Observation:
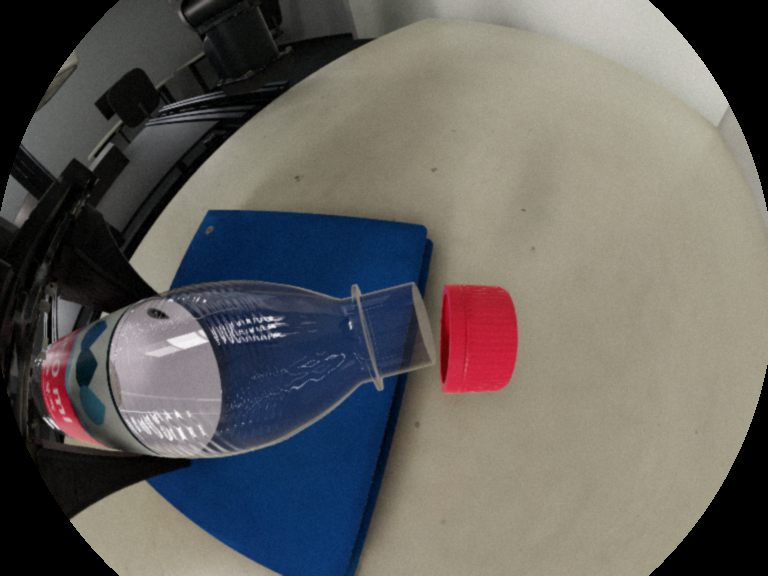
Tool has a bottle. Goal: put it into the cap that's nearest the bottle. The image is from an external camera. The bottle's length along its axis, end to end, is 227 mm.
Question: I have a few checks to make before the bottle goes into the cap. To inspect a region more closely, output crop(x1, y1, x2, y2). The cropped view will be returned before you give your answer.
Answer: crop(150, 150, 500, 500)
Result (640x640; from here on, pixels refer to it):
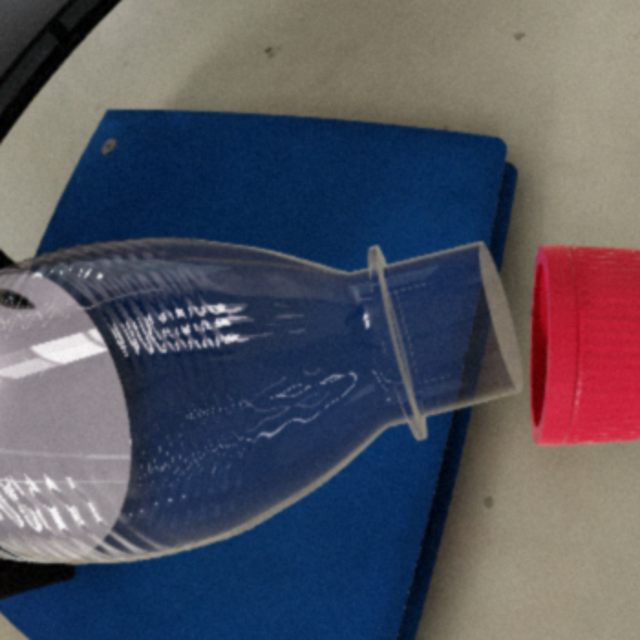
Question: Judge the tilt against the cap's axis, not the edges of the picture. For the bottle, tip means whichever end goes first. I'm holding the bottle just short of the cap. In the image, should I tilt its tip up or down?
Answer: Down
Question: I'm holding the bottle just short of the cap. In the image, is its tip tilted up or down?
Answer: Up
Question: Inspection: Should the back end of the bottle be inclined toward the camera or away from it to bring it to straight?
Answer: The back end should be inclined 6° away from the camera.
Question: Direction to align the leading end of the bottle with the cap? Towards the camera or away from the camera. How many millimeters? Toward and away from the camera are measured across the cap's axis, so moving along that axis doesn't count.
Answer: Can't tell exactly from this view: somewhere between 12.0 mm towards and 1.0 mm away. A closer look or another angle would help.
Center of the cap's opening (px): (538, 345)
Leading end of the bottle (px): (499, 316)
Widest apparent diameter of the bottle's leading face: 155 px
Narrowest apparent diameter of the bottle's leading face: 20 px
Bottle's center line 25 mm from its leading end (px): (350, 354)
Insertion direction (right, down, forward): [0.99, 0.01, -0.13]
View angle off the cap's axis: 84 degrees
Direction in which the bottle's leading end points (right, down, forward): [0.97, -0.25, 0.02]
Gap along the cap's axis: 6.2 mm
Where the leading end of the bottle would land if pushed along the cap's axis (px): (538, 317)
